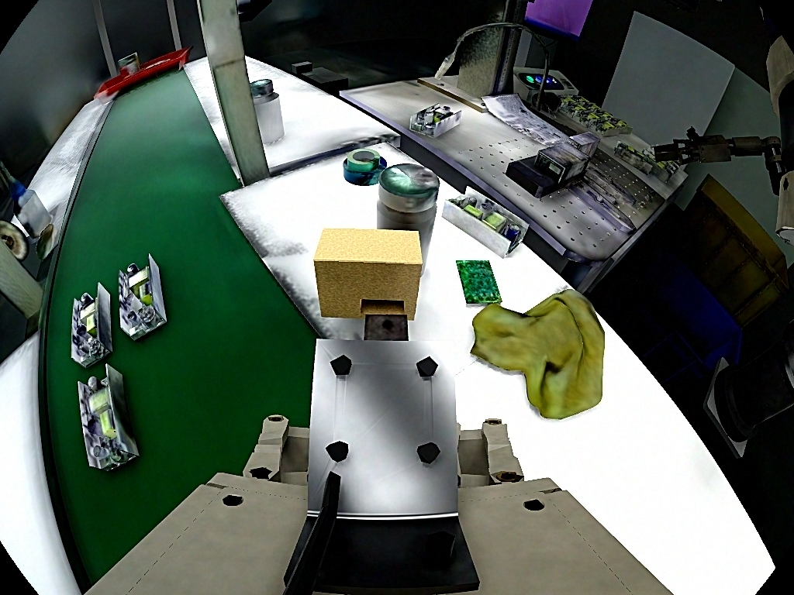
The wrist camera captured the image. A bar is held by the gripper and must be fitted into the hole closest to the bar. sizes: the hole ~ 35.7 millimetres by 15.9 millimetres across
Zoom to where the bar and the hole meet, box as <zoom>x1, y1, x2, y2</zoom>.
<zoom>320, 240, 430, 350</zoom>
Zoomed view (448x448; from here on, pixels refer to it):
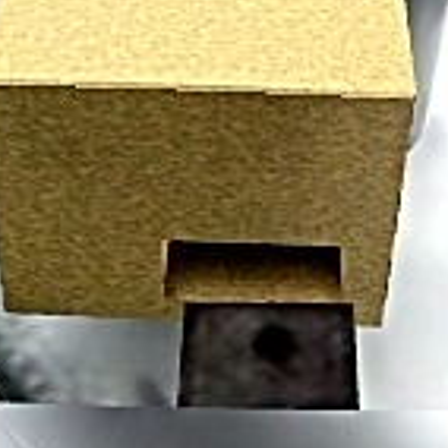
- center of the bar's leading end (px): (269, 322)
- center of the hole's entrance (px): (254, 272)
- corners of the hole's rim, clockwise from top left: (162, 240), (348, 246), (342, 303), (163, 297)
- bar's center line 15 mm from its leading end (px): (268, 385)
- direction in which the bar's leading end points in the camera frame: [-0.02, -0.68, 0.73]
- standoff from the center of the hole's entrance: 20.7 mm
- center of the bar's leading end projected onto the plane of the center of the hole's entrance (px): (270, 242)
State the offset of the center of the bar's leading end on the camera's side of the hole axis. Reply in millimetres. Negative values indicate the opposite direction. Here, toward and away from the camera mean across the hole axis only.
+8.3
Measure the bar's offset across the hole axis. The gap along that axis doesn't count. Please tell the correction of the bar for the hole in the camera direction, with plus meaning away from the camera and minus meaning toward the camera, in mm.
+8.3 mm
